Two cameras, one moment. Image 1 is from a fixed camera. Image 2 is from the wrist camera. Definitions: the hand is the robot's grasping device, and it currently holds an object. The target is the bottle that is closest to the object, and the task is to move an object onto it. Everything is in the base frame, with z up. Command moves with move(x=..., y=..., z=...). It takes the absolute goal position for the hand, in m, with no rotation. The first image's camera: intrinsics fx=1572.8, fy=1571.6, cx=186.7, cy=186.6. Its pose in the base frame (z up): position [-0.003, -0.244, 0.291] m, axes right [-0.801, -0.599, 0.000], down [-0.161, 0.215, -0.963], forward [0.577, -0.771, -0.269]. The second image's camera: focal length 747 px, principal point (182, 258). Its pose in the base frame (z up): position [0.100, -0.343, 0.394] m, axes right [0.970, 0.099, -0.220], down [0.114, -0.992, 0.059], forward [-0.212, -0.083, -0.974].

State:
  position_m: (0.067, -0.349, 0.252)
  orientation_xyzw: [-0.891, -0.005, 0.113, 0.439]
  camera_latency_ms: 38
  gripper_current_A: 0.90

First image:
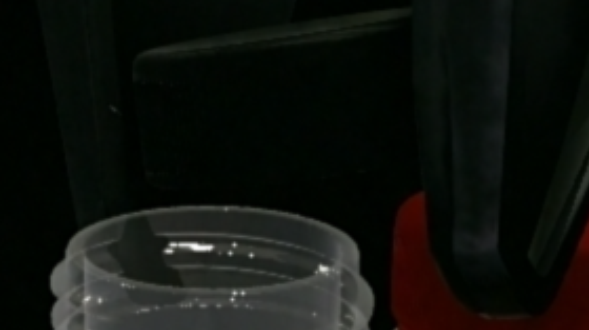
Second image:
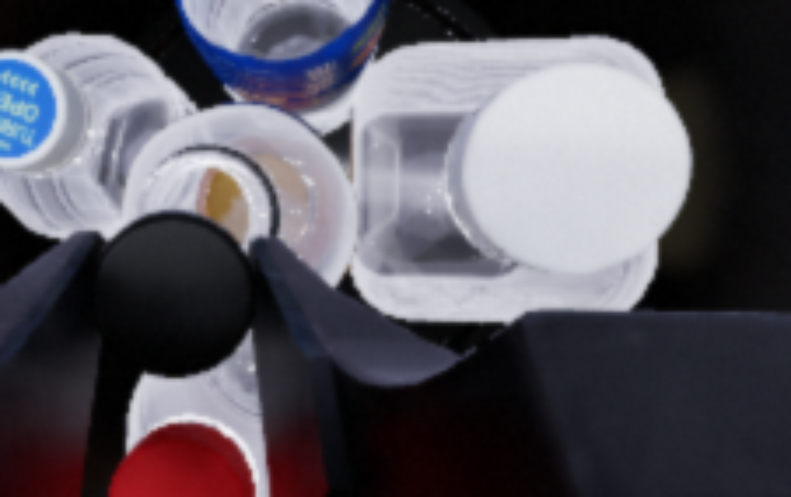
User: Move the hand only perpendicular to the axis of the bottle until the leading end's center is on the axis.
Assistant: move(x=0.068, y=-0.336, z=0.252)
